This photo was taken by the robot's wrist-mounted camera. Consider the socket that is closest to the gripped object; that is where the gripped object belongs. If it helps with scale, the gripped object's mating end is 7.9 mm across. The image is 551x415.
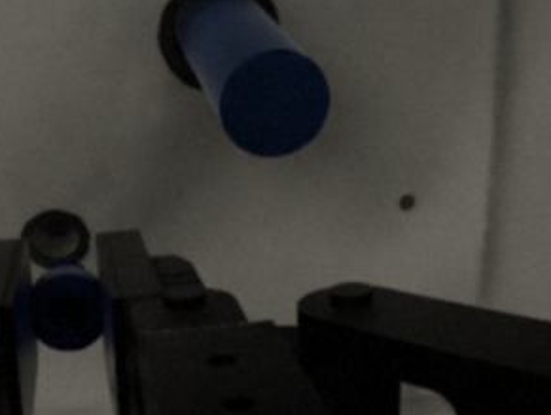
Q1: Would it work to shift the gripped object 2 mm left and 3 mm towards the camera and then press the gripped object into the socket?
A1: No. Tilt the gripped object's rear end 18° away from the camera, pivoting on its leading end. Then make that move, and push it straight in.
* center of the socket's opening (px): x=55, y=240
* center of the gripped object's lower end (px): x=67, y=280
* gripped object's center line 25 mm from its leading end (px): x=67, y=309
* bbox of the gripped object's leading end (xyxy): [45, 258, 90, 302]
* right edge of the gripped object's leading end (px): x=90, y=279
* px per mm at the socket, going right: 5.3
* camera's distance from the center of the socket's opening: 18.2 cm
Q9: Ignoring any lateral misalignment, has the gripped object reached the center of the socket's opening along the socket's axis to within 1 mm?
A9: no
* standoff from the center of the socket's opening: 10 mm
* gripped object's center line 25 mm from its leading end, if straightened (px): x=71, y=356
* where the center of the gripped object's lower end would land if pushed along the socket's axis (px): x=66, y=255
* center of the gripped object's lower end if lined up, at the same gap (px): x=56, y=264
